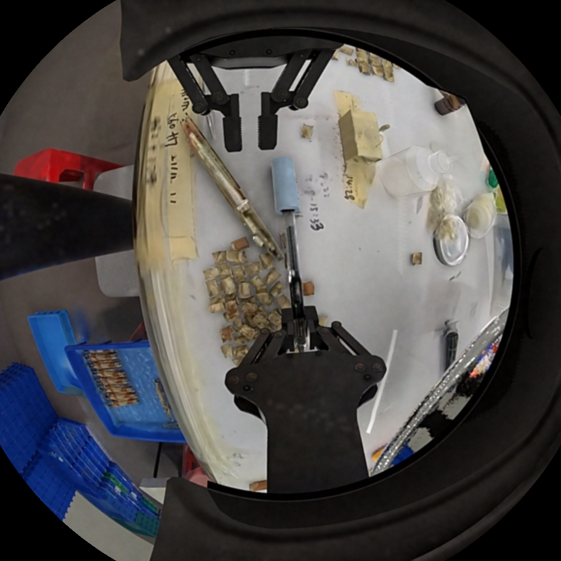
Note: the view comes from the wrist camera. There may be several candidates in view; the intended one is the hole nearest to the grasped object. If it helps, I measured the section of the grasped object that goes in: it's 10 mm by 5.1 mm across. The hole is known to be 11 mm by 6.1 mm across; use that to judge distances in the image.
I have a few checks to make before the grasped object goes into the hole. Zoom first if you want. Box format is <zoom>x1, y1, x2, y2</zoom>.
<zoom>230, 170, 330, 270</zoom>
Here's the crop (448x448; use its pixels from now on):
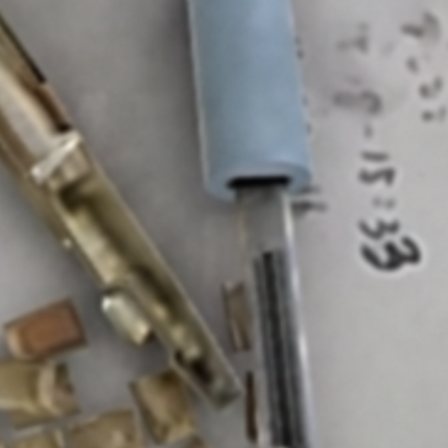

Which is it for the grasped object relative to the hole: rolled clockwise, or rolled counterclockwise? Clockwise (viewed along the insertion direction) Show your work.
Across its leading end, its midline runs from [234, 194] to [287, 188]
Matched to the hole, that would run from [235, 192] to [287, 190]
So it's rolled about 11° counterclockwise
Final answer: Counterclockwise

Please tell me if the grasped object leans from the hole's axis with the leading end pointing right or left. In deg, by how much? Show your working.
Leading end at [261, 191]
30 mm back along its center line: [277, 342]
If it were straight, that would be at [276, 342]
The difference has a component of 0.7 px right
At about 5.48 px/mm, that's 0.7 / 5.48 = 0.1 mm
Its rear end leans asin(0.1 / 30) = 0° that way
Final answer: 0 degrees
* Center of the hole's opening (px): [259, 182]
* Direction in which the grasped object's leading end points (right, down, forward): [-0.09, -0.99, 0.08]
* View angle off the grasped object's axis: 68 degrees
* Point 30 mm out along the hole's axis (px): [275, 334]
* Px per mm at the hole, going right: 5.3
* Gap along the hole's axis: 1.0 mm
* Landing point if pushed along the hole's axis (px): [260, 186]
